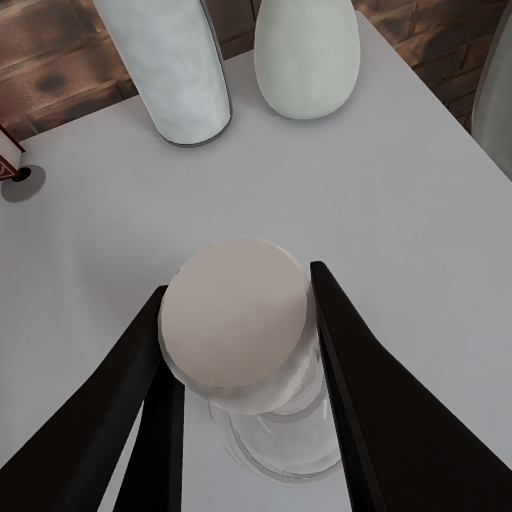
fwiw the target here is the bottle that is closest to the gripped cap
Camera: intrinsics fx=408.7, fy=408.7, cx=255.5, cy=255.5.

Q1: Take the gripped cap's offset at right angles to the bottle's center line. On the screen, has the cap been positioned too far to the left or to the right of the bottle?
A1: It has been positioned too far to the left.
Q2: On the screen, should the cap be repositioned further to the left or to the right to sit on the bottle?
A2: It should be repositioned further to the right.
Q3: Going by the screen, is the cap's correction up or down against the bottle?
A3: The correction is up on the screen.
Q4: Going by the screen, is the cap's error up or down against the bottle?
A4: The error is down on the screen.
